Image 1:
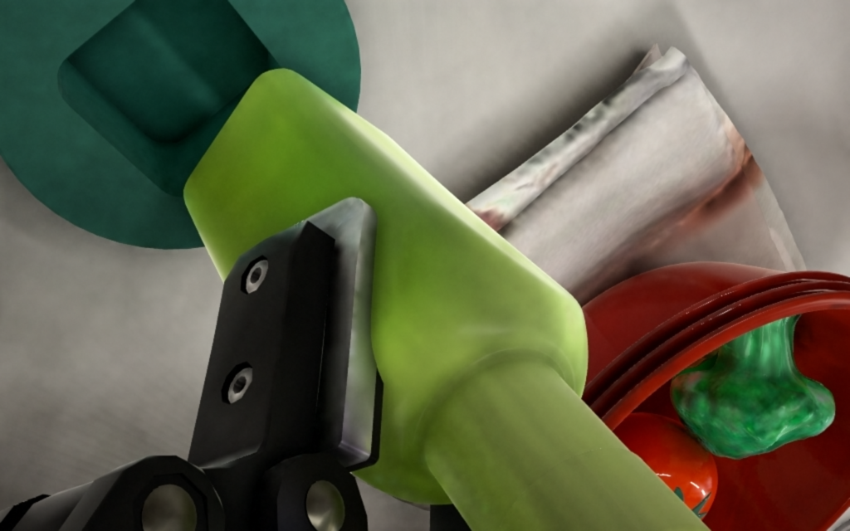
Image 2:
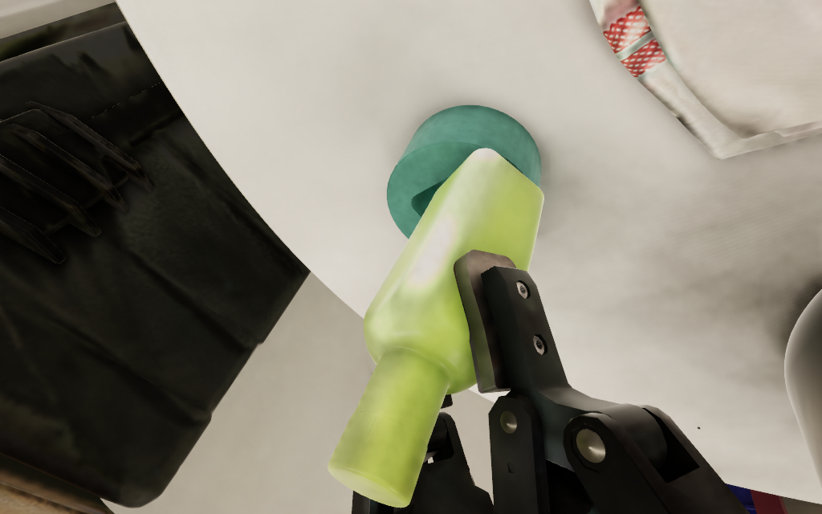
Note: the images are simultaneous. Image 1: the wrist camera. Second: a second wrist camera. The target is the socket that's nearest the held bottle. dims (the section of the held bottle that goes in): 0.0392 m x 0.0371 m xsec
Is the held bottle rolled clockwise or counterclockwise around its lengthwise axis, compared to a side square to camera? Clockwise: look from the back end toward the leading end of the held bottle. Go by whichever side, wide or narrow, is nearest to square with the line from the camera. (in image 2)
Clockwise
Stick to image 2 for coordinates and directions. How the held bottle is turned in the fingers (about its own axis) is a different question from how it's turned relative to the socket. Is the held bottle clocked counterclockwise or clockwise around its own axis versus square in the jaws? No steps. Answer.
Counterclockwise
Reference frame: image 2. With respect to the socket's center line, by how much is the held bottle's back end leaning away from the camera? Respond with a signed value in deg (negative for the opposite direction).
-2
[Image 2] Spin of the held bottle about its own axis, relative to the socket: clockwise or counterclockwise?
Counterclockwise
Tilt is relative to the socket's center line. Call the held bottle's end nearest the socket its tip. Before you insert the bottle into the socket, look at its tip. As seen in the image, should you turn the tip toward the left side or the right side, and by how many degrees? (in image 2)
The left side, 4 degrees
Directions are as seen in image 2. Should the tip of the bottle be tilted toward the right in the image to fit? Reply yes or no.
no
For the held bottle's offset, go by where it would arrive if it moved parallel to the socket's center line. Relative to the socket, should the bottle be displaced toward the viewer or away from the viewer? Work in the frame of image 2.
Away from the viewer
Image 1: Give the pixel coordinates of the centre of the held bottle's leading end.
[295, 174]
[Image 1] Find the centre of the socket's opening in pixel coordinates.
[186, 92]
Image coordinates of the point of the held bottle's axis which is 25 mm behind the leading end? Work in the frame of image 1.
[332, 224]
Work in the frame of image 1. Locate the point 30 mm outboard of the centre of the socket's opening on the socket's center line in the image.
[210, 152]
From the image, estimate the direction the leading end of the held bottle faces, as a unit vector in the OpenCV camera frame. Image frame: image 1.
[-0.41, -0.47, 0.78]
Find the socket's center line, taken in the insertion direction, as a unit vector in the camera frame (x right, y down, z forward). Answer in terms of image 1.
[-0.37, -0.52, 0.76]
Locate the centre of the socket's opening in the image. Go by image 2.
[457, 211]
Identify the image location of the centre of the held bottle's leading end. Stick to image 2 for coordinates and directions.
[486, 197]
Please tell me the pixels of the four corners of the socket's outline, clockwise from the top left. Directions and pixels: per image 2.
[405, 200], [467, 165], [512, 222], [449, 248]
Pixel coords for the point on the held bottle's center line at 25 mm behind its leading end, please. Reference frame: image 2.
[473, 232]
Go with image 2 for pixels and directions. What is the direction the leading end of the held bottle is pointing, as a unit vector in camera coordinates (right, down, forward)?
[0.35, -0.66, 0.66]
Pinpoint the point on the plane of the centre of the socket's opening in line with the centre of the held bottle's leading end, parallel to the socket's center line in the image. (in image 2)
[490, 181]
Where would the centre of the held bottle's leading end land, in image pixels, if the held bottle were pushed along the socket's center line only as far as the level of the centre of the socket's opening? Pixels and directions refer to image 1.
[281, 151]
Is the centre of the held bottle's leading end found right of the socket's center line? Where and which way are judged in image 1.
Yes
